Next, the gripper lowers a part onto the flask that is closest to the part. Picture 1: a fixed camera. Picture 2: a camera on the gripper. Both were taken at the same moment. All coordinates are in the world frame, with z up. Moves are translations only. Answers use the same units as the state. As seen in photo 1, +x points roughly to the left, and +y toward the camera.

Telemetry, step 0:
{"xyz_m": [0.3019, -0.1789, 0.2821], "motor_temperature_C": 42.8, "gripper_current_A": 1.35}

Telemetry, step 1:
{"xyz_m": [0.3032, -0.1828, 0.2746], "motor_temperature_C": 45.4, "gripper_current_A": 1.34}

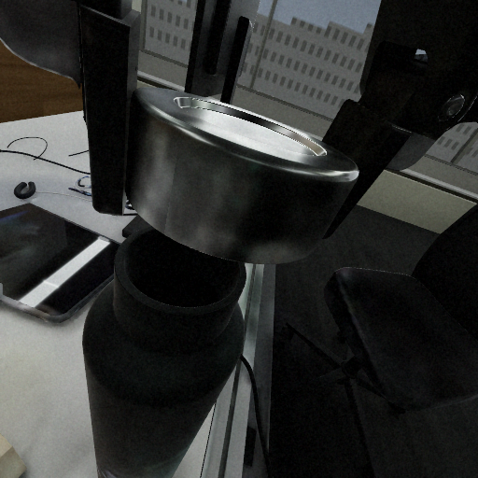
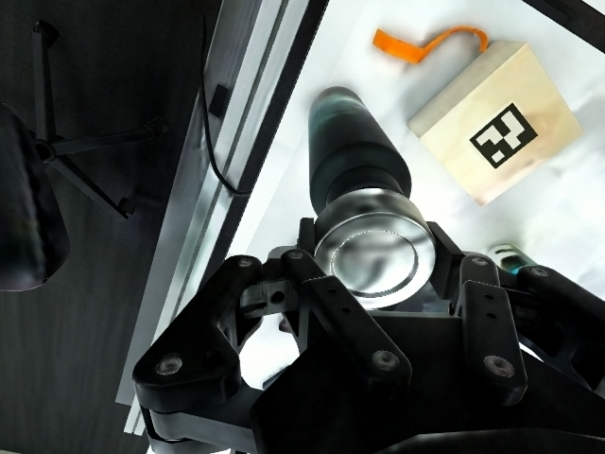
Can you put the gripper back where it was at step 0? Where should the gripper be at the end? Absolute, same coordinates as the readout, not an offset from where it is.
[0.3019, -0.1789, 0.2821]

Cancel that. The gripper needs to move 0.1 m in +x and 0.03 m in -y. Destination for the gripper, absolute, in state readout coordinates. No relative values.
[0.4032, -0.2128, 0.2746]
